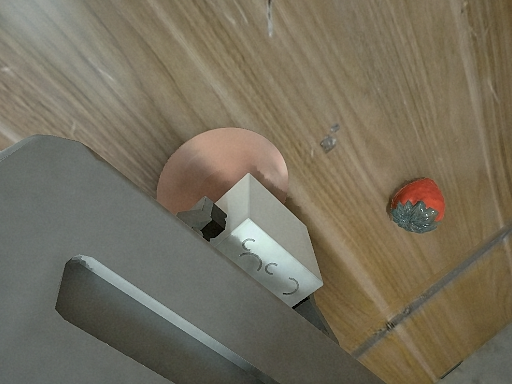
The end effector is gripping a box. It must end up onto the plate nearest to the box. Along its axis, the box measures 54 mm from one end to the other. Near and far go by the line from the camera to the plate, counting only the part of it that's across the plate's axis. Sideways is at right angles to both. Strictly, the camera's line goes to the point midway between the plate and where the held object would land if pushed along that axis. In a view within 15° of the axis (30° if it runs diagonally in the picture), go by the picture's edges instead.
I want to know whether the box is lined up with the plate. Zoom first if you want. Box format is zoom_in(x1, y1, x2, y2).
zoom_in(160, 120, 350, 310)
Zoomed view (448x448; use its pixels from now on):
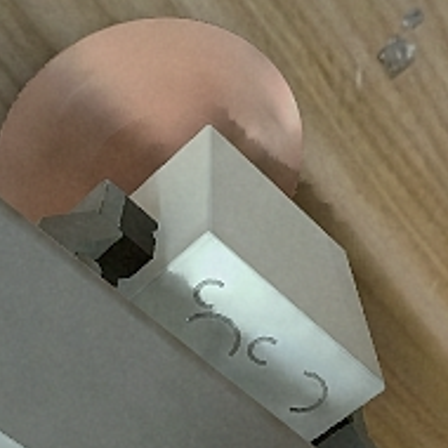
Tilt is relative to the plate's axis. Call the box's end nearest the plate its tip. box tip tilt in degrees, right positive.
16
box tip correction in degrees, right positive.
-16
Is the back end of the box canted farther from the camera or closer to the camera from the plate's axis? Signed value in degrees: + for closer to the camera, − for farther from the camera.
9
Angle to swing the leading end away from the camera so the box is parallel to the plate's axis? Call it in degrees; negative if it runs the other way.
-9
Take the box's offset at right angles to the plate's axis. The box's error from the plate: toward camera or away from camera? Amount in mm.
Away from camera, 4 mm.
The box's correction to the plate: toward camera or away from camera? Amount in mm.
Toward camera, 4 mm.
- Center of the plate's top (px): [166, 188]
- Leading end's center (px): [208, 250]
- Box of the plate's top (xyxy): [72, 99, 253, 268]
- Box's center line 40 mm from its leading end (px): [207, 346]
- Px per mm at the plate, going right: 3.3
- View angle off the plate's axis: 31°
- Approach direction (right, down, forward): [-0.33, -0.42, 0.84]
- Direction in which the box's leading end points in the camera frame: [-0.02, -0.43, 0.90]
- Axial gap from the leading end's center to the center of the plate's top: 33 mm
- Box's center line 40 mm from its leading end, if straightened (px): [264, 342]
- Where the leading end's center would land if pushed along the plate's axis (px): [174, 195]
